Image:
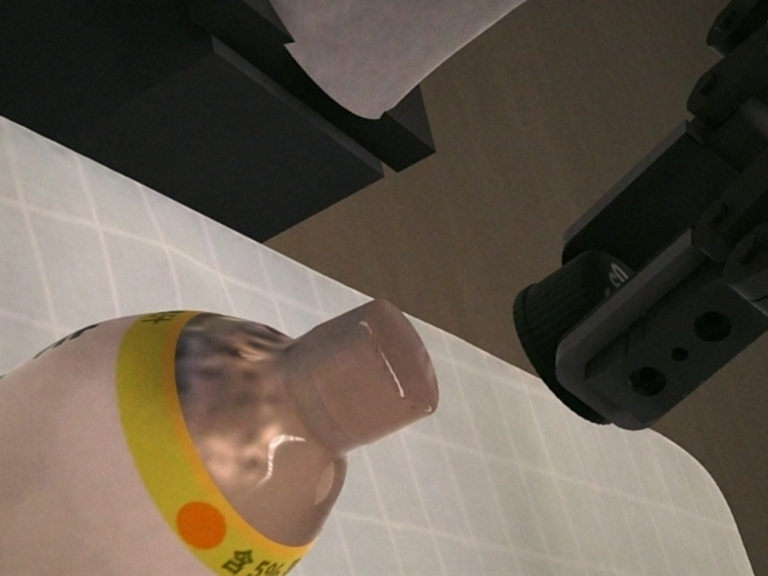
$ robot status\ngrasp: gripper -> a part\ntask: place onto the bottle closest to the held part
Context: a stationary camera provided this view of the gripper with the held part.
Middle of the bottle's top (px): [403, 356]
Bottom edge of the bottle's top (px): [431, 415]
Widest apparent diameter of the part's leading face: 161 px
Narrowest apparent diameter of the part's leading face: 66 px
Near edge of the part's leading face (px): [536, 374]
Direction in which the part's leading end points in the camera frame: [-0.70, 0.55, 0.46]
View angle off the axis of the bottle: 67.1°
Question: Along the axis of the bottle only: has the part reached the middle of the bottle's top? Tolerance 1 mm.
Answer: No
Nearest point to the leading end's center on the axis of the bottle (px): [525, 296]
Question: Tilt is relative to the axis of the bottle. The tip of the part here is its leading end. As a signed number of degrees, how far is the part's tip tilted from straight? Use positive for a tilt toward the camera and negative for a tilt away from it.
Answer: -5.7°
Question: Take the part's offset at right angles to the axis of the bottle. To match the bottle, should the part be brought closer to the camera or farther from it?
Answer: Closer
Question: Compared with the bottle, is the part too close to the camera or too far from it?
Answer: Too far
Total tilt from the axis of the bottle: 10.7°
